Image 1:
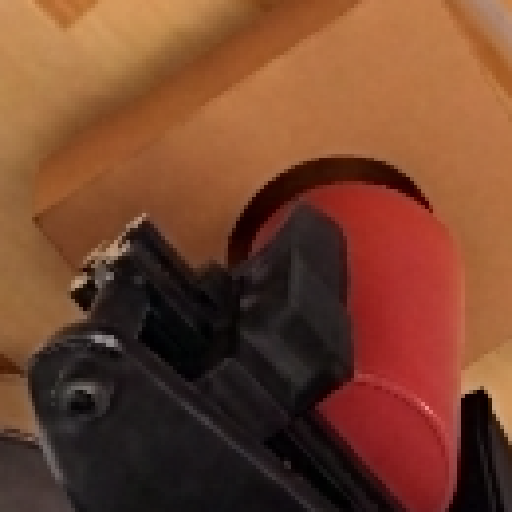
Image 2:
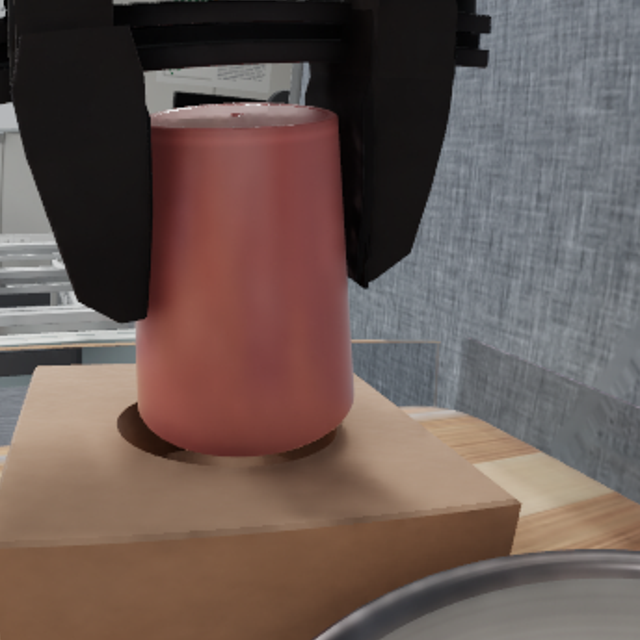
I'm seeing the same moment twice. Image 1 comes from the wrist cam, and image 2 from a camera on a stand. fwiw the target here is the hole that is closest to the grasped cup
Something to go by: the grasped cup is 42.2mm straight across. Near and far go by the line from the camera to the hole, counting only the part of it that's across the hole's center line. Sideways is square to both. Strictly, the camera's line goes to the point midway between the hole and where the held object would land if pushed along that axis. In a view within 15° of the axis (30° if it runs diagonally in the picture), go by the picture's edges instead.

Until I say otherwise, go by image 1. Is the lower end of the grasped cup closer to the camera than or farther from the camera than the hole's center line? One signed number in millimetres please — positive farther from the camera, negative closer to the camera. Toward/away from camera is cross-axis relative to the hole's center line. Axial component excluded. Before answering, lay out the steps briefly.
Image 1: leading end at (354, 282), hole at (334, 256)
Image 2: leading end at (245, 391), hole at (226, 421)
Let g be the gap along the axis, d the offset away from image 1's camera, and s the offset to the right in image 1
s ≈ 1.4 mm
In image 1 it looks 6.0 mm out along the axis: 0.51 g + 0.86 d - 0.01 s = 6.0
In image 2 it looks 5.9 mm out along the axis: 0.94 g + 0.02 d + 0.35 s = 5.9
Solving: g = 5.7 mm, d = 3.6 mm
Answer: 3.6
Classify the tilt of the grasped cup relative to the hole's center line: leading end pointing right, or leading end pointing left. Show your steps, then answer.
Leading end at (354, 282)
30 mm back along its center line: (349, 375)
If it were straight, that would be at (397, 373)
The difference has a component of 44.2 px left
At about 6.07 px/mm, that's 44.2 / 6.07 = 7.3 mm
Its tail end leans asin(7.3 / 30) = 14° that way, so its leading end points right
Answer: right
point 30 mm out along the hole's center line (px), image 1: (373, 341)
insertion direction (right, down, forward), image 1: [-0.18, -0.27, 0.95]
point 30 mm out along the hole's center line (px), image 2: (233, 267)
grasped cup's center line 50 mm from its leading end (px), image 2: (237, 130)
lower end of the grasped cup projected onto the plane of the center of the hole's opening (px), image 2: (244, 419)
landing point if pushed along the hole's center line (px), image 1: (347, 267)
